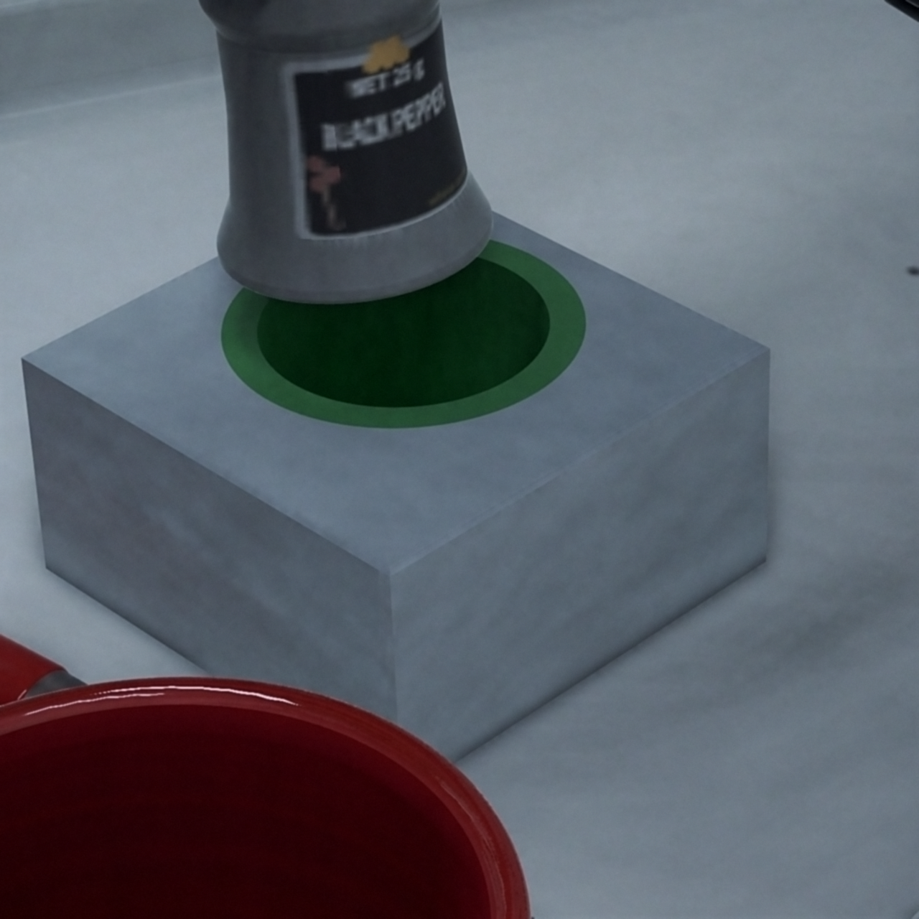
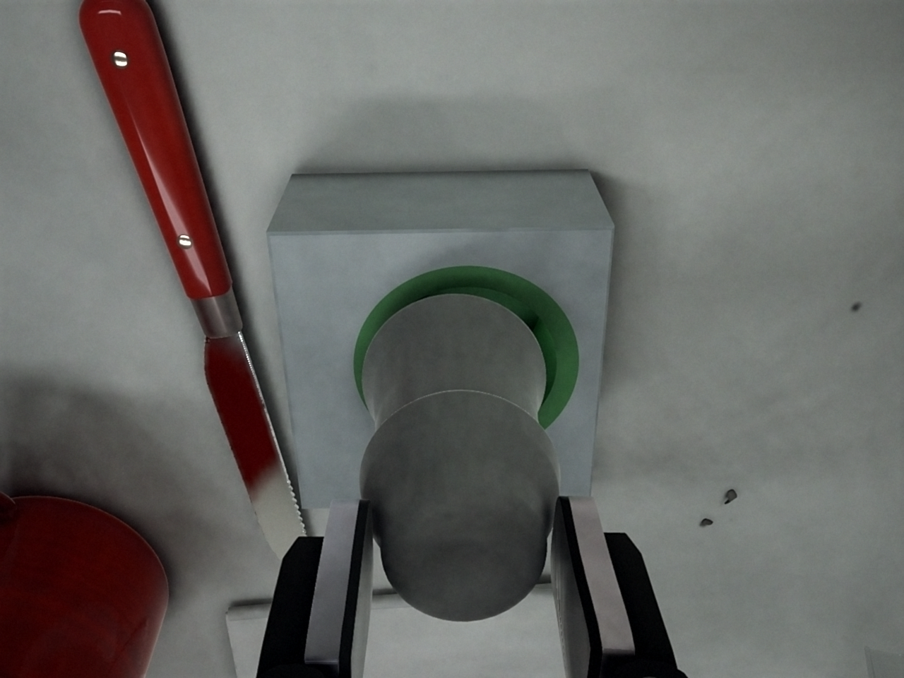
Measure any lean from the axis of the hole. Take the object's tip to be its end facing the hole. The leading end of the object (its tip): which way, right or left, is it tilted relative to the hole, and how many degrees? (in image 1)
Right, 3.5°

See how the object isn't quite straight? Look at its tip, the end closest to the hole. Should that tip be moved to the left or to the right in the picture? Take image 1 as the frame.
Left

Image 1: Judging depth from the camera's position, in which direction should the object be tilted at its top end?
Toward the camera's position

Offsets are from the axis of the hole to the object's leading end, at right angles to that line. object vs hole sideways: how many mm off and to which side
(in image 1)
7 mm, left

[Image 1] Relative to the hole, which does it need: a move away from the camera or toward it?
toward

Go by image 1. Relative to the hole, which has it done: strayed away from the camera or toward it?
away
